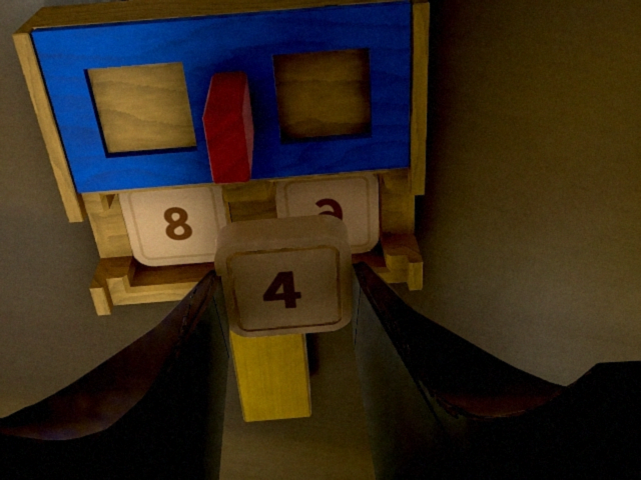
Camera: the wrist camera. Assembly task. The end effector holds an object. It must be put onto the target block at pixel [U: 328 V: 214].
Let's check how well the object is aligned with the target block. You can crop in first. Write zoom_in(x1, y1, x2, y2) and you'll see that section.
zoom_in(110, 50, 430, 370)
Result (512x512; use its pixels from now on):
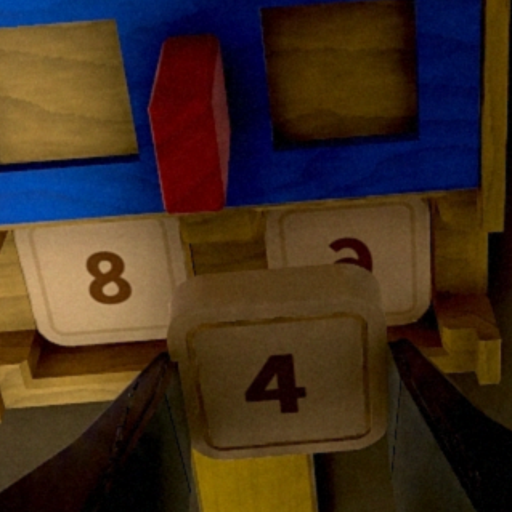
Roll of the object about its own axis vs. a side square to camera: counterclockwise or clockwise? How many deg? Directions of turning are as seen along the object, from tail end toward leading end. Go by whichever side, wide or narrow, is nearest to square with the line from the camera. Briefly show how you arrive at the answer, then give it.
Across its leading end, its midline runs from (179, 355) to (383, 338)
Square to the camera, that would run from (178, 351) to (383, 343)
So it's rolled about 3° counterclockwise
=> 3 degrees counterclockwise
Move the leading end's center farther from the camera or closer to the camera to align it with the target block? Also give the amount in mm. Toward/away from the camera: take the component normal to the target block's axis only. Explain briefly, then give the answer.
Leading end at (281, 347), target block at (349, 263)
Gap along the axis ≈ 38.9 mm
Pushed straight on, it lands at (278, 212)
Its miss has a component of 56.4 px closer to the camera
Scale that way ≈ 5.12 px/mm
Offset = 56.4 / 5.12 = 11.0 mm
=> 11.0 mm farther
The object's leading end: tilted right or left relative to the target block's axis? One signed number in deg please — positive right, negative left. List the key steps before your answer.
Leading end at (281, 347)
10 mm back along its center line: (283, 397)
If it were straight, that would be at (282, 392)
The difference has a component of 0.5 px right
At about 7.71 px/mm, that's 0.5 / 7.71 = 0.1 mm
Its tail end leans asin(0.1 / 10) = 1° that way, so its leading end points left
=> -1
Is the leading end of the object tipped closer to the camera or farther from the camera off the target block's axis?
Closer
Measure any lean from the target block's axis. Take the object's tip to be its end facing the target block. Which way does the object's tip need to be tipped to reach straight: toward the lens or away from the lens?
Away from the lens, by 6°.
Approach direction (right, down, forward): [-0.05, -0.55, 0.84]
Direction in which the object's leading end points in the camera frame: [-0.06, -0.63, 0.78]
